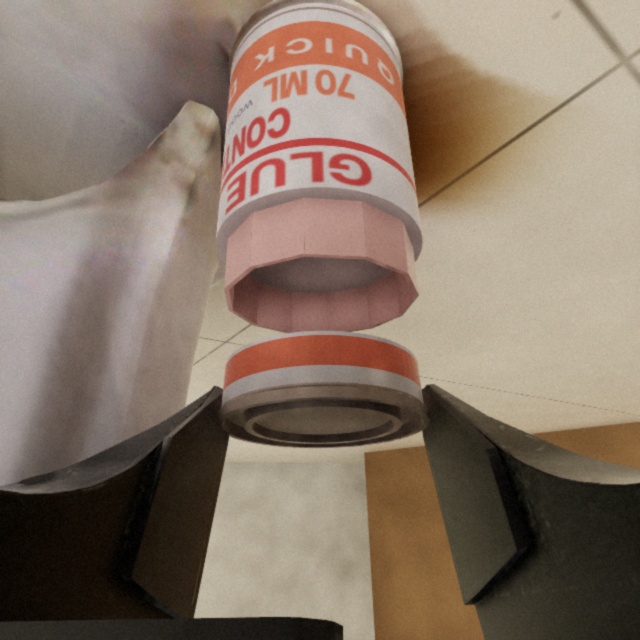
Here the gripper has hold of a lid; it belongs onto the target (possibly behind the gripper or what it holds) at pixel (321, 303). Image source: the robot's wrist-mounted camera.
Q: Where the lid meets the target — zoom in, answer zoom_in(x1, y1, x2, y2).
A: zoom_in(140, 200, 480, 540)
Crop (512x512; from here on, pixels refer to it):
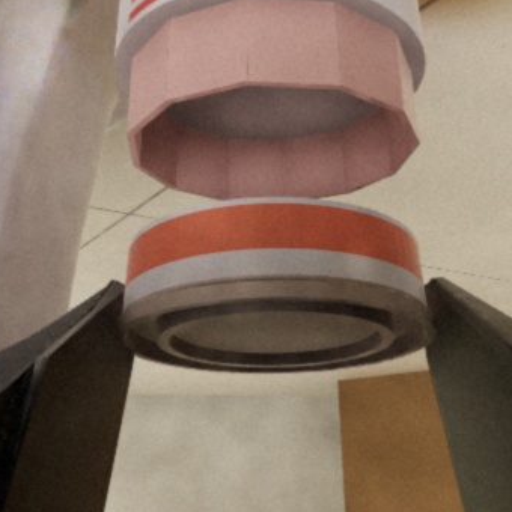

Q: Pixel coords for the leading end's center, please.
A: [274, 259]

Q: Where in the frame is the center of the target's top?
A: [272, 155]

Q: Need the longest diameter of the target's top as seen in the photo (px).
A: 291 px

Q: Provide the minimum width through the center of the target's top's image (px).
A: 121 px

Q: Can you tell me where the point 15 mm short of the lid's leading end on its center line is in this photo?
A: [275, 321]

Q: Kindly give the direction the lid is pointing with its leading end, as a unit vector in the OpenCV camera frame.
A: [-0.02, -0.88, 0.47]

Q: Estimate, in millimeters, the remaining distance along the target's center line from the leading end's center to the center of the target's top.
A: 16.5 mm

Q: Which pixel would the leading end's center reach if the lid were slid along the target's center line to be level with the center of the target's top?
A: [272, 195]

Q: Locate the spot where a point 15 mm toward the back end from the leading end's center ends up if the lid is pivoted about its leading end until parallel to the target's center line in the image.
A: [275, 323]

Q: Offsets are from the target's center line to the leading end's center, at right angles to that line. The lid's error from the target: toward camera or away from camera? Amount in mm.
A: Away from camera, 23.9 mm.

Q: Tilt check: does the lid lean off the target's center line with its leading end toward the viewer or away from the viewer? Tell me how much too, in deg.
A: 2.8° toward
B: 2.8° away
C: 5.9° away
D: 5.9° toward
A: C
